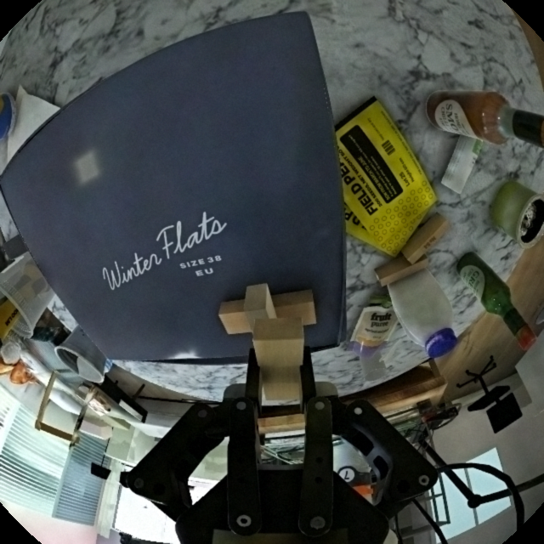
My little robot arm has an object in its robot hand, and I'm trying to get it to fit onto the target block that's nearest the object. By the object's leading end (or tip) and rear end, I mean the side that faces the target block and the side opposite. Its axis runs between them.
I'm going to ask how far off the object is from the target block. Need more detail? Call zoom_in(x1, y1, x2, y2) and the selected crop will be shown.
zoom_in(180, 210, 370, 400)
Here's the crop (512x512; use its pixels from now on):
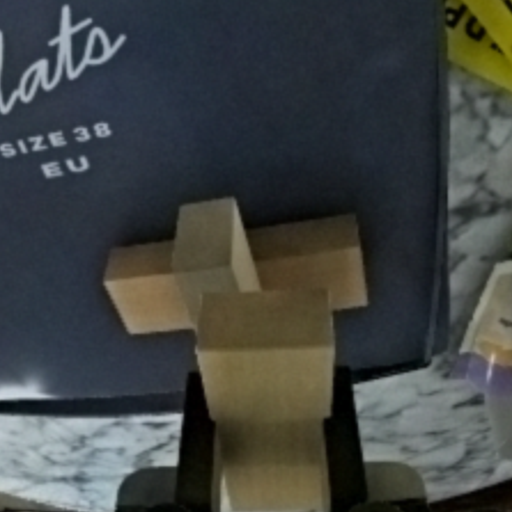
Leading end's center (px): (272, 394)
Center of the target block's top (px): (236, 365)
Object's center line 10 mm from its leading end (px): (272, 430)
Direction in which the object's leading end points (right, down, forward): [0.01, -0.60, 0.80]
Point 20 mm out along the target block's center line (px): (234, 428)
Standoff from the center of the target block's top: 17.8 mm
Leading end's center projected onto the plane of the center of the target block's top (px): (271, 337)
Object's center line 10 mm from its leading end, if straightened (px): (272, 430)
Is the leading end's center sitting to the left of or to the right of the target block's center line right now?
Right
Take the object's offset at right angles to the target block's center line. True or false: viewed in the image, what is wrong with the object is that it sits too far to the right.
True
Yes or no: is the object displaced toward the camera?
Yes
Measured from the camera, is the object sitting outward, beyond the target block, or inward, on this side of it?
Inward
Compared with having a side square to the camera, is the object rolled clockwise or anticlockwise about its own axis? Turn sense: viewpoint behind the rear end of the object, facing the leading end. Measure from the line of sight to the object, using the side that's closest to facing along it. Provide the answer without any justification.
Anticlockwise
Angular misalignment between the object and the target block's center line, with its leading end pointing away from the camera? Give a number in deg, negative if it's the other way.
-1.0
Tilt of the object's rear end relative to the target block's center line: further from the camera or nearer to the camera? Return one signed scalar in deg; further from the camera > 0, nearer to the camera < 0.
1.0
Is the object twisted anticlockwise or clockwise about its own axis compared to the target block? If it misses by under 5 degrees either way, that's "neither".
Clockwise
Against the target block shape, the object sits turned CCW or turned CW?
CW
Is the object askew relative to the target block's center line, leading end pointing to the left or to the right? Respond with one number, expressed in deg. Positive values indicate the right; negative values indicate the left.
-0.2
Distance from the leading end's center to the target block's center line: 15.0 mm
